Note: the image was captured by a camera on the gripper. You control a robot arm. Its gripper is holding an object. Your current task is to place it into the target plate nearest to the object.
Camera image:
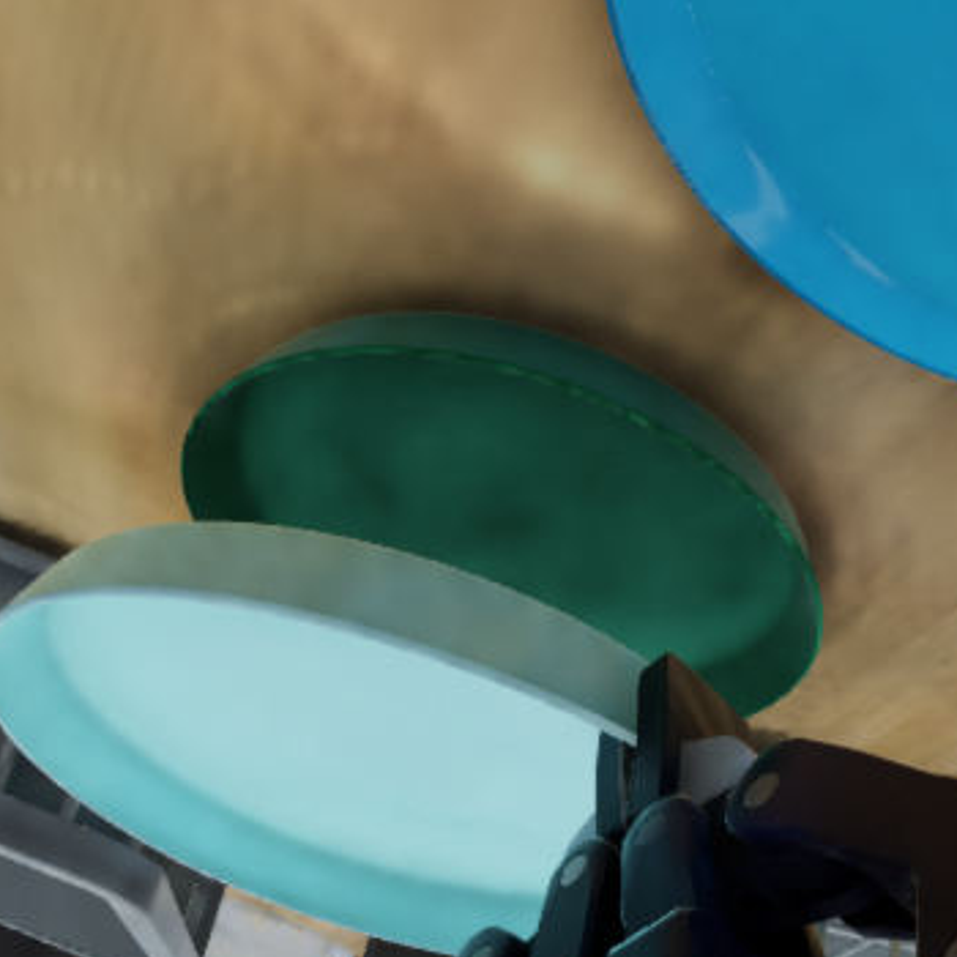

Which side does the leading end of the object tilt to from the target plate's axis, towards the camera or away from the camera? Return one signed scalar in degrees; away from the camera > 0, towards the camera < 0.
3
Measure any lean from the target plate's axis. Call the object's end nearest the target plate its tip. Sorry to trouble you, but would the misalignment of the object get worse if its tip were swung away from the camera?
Yes
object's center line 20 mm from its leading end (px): (367, 830)
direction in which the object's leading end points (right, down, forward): [0.15, -0.82, 0.55]
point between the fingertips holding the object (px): (685, 714)
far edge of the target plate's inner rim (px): (445, 703)
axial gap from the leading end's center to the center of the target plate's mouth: 63 mm
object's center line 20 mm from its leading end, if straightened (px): (365, 831)
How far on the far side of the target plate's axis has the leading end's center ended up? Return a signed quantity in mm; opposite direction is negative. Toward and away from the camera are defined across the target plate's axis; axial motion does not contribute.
-28
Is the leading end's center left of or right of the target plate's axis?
left
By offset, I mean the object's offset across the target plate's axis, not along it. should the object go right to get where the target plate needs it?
yes
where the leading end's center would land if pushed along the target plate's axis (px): (467, 524)
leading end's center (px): (391, 749)
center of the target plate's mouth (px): (488, 586)
